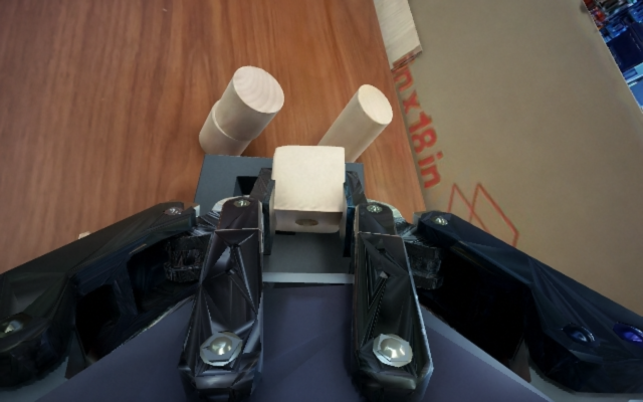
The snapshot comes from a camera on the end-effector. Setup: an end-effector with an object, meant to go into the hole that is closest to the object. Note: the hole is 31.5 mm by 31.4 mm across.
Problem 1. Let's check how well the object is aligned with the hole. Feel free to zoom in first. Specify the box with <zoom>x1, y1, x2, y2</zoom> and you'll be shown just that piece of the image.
<zoom>220, 40, 450, 270</zoom>
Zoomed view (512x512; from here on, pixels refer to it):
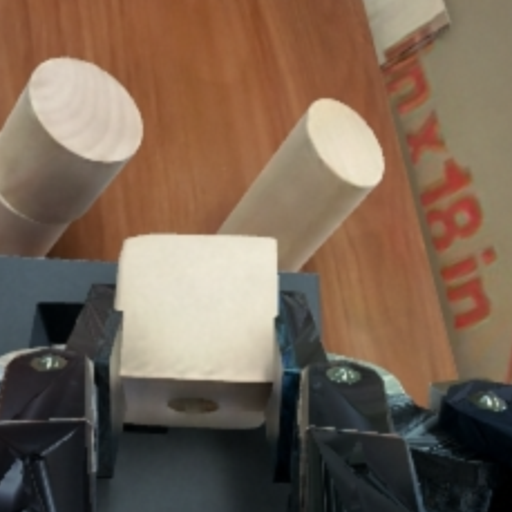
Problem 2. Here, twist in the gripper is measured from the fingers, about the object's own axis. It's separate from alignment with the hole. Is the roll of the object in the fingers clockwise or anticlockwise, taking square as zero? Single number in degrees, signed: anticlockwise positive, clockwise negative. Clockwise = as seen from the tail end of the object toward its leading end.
-1
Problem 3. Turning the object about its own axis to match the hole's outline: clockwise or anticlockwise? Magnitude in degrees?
0°
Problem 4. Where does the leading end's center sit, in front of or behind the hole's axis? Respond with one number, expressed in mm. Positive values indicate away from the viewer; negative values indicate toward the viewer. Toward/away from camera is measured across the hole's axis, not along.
-3
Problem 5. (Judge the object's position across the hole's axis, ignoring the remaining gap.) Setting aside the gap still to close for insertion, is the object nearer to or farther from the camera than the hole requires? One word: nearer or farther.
nearer
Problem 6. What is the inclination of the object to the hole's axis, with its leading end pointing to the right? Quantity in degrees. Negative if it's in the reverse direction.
1
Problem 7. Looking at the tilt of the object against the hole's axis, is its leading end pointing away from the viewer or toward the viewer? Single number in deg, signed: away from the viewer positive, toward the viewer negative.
7
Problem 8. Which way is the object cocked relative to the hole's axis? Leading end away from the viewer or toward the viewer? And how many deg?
away, 7°
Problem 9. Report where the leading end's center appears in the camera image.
[194, 362]
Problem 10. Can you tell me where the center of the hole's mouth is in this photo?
[99, 363]
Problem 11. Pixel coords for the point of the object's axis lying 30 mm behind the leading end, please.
[197, 302]
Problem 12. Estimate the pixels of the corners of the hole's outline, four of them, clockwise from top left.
[37, 298], [176, 306], [168, 434], [15, 427]
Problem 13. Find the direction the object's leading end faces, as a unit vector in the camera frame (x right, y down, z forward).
[-0.06, 0.36, 0.93]
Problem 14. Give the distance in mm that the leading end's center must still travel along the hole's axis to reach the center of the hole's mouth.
3 mm
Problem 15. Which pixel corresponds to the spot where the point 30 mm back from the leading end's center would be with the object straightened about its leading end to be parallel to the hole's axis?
[198, 284]
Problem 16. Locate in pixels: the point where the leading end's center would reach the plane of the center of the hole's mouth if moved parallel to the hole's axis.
[193, 368]
